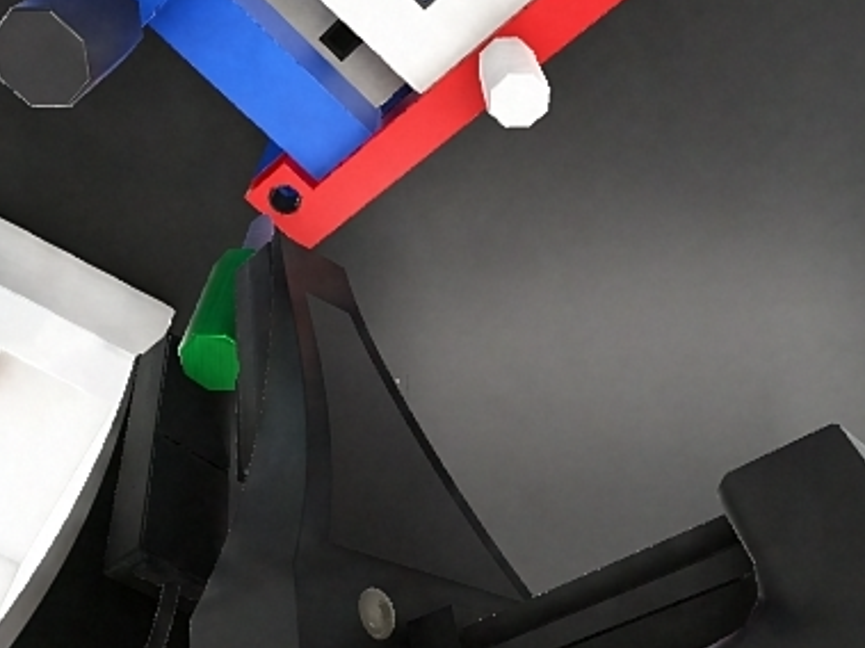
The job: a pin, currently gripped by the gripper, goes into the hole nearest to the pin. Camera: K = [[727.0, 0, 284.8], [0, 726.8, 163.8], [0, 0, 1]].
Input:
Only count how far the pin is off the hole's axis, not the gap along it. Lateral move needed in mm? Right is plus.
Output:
3.0 mm
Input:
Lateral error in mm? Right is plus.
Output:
-3.0 mm
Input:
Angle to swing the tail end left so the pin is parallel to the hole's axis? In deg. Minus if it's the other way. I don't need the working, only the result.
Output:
1
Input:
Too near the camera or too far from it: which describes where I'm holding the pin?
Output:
Too near the camera.
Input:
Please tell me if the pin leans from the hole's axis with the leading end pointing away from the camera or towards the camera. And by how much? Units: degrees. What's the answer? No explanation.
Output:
0 degrees
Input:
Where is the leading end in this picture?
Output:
[266, 217]
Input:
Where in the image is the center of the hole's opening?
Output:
[284, 199]
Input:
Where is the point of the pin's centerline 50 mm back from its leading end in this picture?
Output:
[219, 353]
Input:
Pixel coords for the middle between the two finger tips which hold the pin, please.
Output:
[235, 316]
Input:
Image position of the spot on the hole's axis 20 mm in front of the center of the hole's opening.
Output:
[271, 238]
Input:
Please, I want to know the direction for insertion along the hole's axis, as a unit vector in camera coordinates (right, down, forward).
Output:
[0.16, -0.44, 0.88]
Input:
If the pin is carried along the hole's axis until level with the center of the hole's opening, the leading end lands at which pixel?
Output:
[279, 181]
